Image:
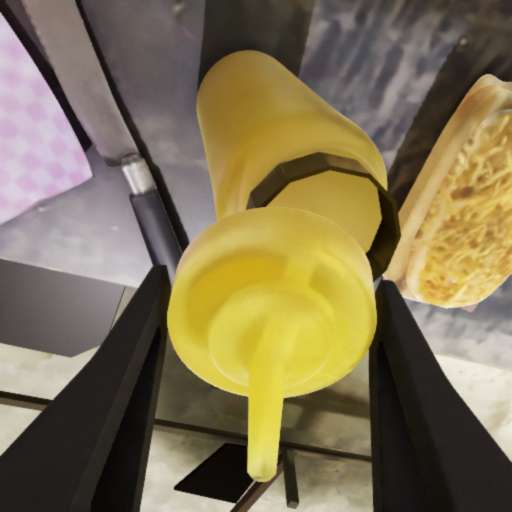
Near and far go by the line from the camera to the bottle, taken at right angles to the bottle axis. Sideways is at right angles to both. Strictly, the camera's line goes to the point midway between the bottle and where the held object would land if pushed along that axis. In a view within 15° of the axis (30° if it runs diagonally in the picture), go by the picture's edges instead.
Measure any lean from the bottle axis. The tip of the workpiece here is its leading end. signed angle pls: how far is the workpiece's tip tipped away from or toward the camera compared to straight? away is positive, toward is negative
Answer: -4°
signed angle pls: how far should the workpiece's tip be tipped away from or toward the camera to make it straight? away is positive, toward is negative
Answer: +4°
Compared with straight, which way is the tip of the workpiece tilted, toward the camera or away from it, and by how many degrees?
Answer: Toward the camera, 4°
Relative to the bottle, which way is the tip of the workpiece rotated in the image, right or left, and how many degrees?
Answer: Right, 14 degrees
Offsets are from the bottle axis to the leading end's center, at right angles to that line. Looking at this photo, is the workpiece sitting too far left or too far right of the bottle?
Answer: It's sitting too far left.
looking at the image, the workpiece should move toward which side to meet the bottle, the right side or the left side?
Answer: the right side
